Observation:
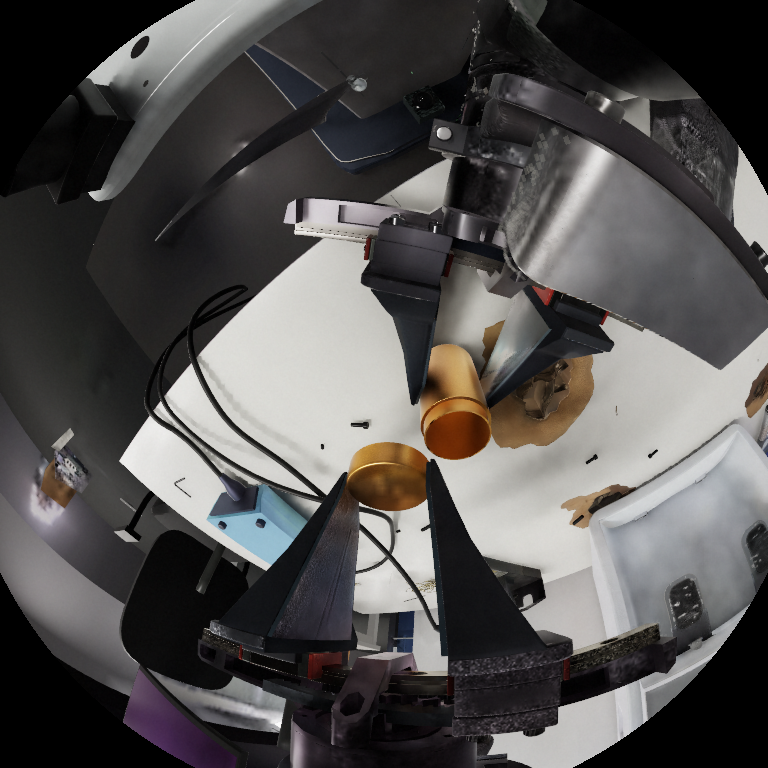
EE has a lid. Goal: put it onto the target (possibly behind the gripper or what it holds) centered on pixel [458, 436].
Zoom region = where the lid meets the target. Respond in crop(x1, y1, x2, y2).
crop(220, 320, 570, 670)
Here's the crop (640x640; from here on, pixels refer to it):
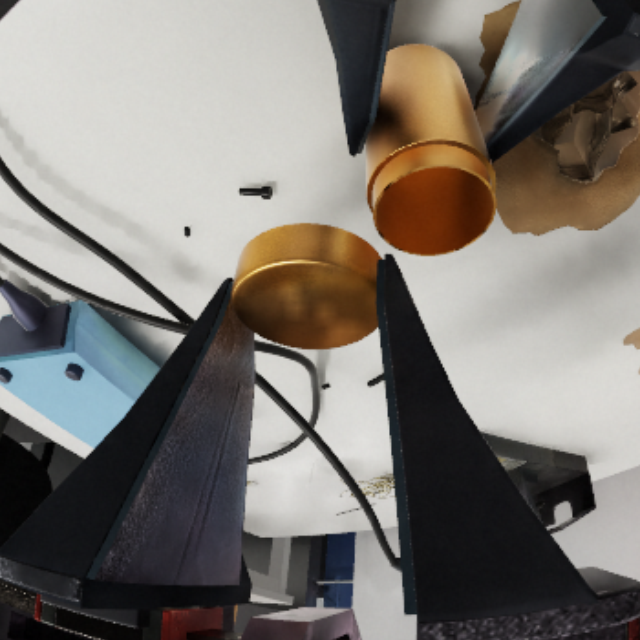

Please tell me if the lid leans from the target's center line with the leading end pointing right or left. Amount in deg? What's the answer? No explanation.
0 degrees

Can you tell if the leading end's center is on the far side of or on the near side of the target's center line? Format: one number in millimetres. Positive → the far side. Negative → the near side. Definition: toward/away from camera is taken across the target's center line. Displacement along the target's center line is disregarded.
+2.0

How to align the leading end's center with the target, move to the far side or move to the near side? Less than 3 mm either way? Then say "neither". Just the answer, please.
neither
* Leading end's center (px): (311, 274)
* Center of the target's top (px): (435, 213)
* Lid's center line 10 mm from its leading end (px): (307, 310)
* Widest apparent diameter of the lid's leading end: 148 px
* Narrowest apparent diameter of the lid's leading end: 94 px
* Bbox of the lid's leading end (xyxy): [237, 222, 385, 316]
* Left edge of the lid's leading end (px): (239, 274)
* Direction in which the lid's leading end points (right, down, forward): [0.09, -0.55, 0.83]
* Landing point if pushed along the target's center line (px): (316, 224)
